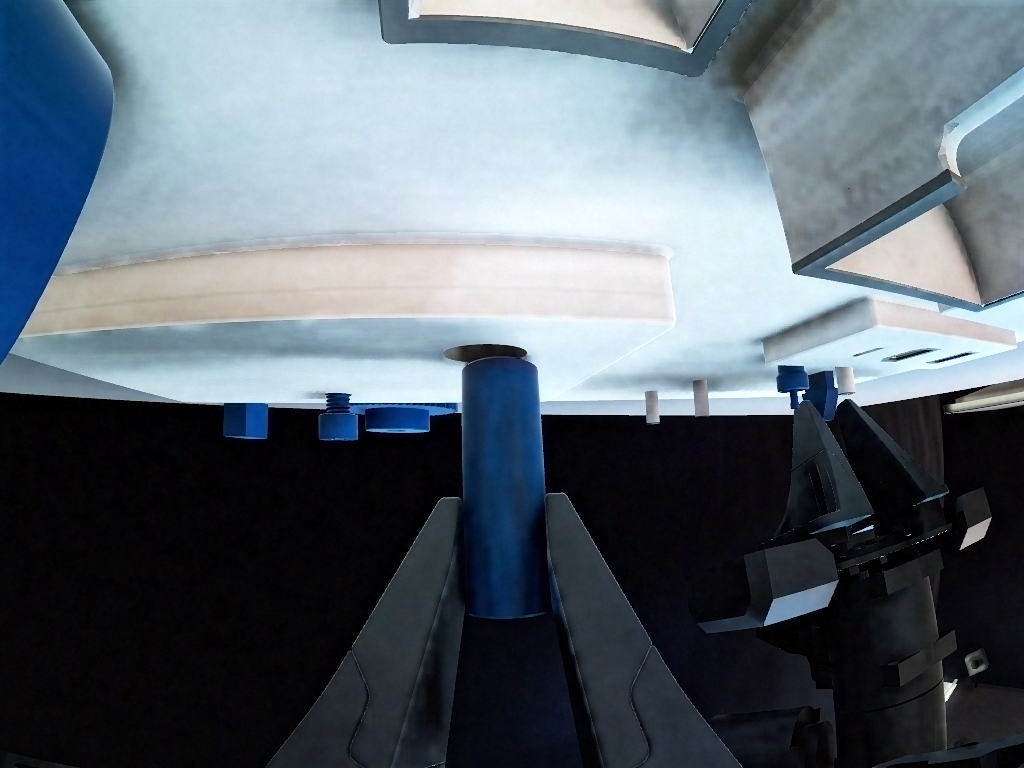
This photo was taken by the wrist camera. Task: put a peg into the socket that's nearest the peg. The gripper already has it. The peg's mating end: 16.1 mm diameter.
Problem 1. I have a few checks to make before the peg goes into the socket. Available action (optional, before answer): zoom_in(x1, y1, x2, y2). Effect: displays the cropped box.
zoom_in(300, 310, 650, 660)
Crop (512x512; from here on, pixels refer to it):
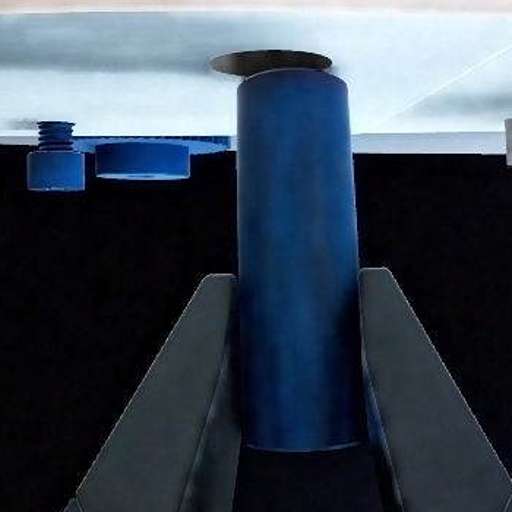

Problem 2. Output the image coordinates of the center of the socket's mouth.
(270, 65)

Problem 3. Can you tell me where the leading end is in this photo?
(292, 88)

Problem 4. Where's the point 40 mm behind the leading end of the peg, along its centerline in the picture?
(302, 373)

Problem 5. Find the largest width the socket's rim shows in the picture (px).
122 px

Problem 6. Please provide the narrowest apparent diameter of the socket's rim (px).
27 px

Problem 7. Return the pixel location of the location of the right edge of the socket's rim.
(331, 64)

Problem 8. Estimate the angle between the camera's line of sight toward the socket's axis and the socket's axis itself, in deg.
77°

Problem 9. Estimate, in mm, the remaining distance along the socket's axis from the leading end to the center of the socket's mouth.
2.4 mm

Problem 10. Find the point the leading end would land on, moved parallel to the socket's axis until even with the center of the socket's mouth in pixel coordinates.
(291, 72)

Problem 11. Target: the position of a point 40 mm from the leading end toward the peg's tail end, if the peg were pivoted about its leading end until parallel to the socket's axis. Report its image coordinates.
(299, 366)

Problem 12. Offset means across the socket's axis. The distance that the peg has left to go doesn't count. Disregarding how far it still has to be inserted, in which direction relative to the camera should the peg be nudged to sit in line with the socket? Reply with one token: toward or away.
toward

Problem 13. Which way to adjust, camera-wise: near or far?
Near.

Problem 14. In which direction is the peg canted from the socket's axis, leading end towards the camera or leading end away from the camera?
Away

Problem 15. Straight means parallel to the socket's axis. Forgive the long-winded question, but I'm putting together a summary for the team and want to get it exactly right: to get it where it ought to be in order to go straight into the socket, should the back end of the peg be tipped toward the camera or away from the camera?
Away

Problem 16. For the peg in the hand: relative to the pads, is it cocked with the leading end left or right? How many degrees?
0°
